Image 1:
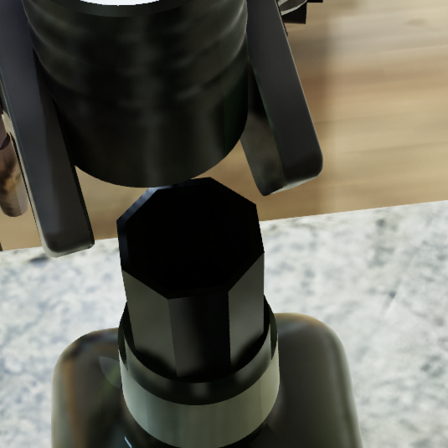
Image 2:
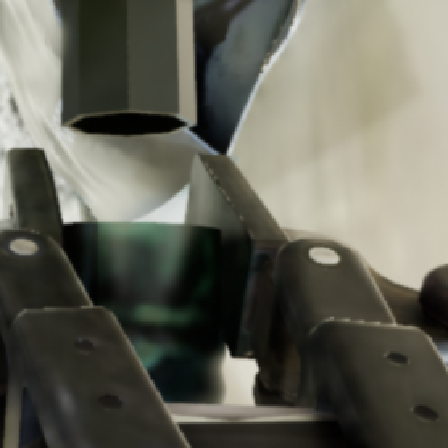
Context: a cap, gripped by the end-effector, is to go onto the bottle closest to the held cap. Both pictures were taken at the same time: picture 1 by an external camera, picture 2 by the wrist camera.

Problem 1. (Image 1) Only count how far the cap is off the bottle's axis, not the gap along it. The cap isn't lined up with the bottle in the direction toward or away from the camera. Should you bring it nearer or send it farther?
Nearer
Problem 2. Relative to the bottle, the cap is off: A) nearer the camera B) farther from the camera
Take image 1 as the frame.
B
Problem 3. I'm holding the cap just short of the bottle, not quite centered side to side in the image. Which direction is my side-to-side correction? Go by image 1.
Rightward.
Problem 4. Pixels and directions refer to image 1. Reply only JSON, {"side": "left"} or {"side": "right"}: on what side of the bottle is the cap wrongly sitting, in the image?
{"side": "left"}
